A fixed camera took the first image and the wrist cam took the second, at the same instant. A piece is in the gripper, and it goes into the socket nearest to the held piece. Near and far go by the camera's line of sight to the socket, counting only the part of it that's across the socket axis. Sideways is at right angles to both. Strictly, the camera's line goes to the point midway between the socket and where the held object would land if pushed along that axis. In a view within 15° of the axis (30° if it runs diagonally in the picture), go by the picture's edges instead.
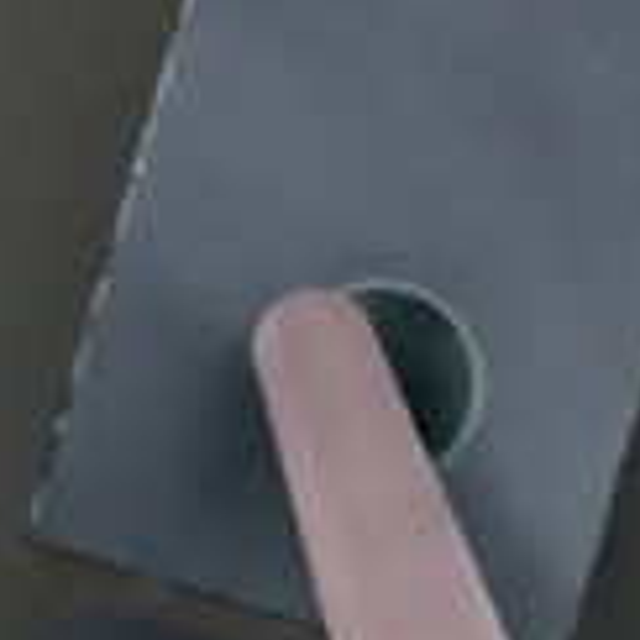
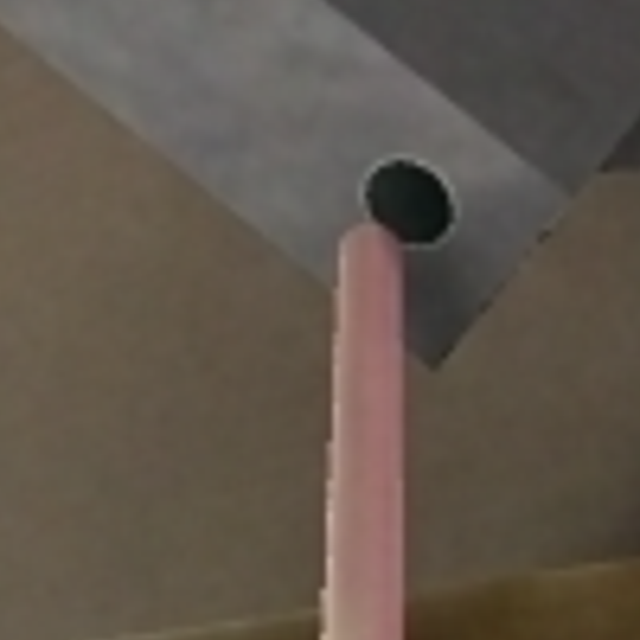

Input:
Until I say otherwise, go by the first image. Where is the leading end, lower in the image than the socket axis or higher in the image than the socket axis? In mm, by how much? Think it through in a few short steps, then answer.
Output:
Leading end at (311, 340), socket at (379, 383)
Gap along the axis ≈ 3.5 mm
Pushed straight in, it lands at (309, 349)
Its miss has a component of 33.5 px toward the top of the picture
Scale that way ≈ 22.81 px/mm
Offset = 33.5 / 22.81 = 1.5 mm
Answer: 1.5 mm higher

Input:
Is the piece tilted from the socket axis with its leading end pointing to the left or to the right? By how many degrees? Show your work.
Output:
Leading end at (311, 340)
30 mm back along its center line: (387, 558)
If it were straight, that would be at (330, 237)
The difference has a component of 59.3 px to the right
At about 28.27 px/mm, that's 59.3 / 28.27 = 2.1 mm
Its back end leans asin(2.1 / 30) = 4° that way, so its leading end points to the left
Answer: 4 deg left

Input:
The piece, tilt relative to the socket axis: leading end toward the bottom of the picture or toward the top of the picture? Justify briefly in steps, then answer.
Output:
Leading end at (311, 340)
30 mm back along its center line: (387, 558)
If it were straight, that would be at (330, 237)
The difference has a component of 314.3 px toward the bottom of the picture
At about 28.25 px/mm, that's 314.3 / 28.25 = 11.1 mm
Its back end leans asin(11.1 / 30) = 22° that way, so its leading end points toward the top of the picture
Answer: up

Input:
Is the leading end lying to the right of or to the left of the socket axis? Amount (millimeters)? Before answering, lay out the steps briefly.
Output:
Leading end at (311, 340), socket at (379, 383)
Gap along the axis ≈ 3.5 mm
Pushed straight in, it lands at (309, 349)
Its miss has a component of 70.0 px to the left
Scale that way ≈ 22.84 px/mm
Offset = 70.0 / 22.84 = 3.1 mm
Answer: 3.1 mm left

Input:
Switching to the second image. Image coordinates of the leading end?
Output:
(370, 241)

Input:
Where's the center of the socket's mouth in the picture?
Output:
(409, 203)

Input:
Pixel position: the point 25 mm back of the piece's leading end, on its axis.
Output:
(367, 394)

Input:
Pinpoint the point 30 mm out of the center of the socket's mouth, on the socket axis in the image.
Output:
(270, 361)

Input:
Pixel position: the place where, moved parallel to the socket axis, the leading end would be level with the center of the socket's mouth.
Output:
(385, 224)

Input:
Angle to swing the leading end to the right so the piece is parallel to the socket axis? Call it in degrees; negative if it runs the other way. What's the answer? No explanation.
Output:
19

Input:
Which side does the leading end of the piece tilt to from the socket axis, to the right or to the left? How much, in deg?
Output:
19 deg left
